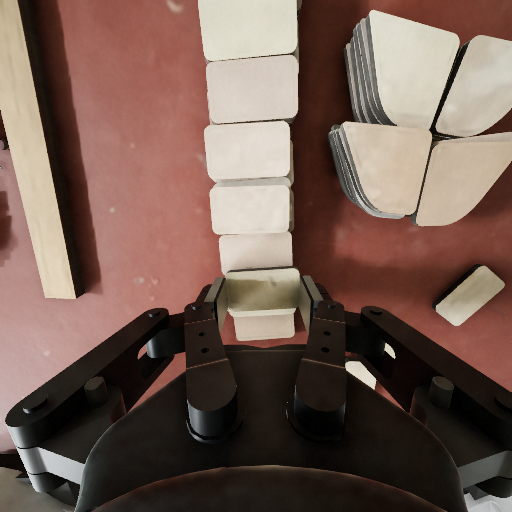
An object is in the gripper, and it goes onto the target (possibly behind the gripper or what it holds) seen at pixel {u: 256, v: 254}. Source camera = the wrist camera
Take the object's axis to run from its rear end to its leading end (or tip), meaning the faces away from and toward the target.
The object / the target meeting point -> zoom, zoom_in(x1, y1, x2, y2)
zoom_in(190, 180, 370, 360)
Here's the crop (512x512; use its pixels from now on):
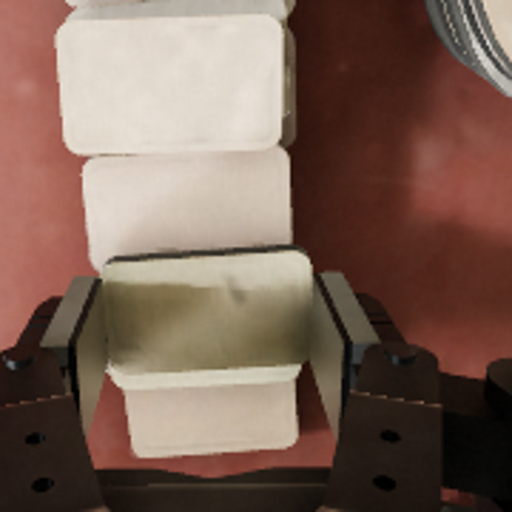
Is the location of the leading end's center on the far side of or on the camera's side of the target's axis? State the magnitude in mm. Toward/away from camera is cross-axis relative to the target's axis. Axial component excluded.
22 mm to the far side
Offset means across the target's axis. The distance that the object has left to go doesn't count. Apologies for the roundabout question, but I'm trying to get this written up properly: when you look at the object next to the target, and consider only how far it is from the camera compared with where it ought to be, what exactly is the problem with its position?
It's too far from the camera
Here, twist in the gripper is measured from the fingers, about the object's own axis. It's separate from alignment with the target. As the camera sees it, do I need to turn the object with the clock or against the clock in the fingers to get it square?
with
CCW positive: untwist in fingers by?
-3°
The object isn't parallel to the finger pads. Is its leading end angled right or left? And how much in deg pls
Unclear from this view: probably between 11 degrees left and 21 degrees right. I'd look again from closer, or from another side.
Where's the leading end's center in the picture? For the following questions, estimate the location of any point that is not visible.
(207, 306)
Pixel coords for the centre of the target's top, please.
(188, 211)
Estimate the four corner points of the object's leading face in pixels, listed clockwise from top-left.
(99, 256), (308, 242), (310, 354), (113, 366)
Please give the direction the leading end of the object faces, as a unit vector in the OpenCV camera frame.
[0.02, -0.31, 0.95]
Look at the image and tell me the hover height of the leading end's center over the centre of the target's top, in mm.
5
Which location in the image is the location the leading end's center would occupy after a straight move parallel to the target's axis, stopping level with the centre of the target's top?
(207, 297)
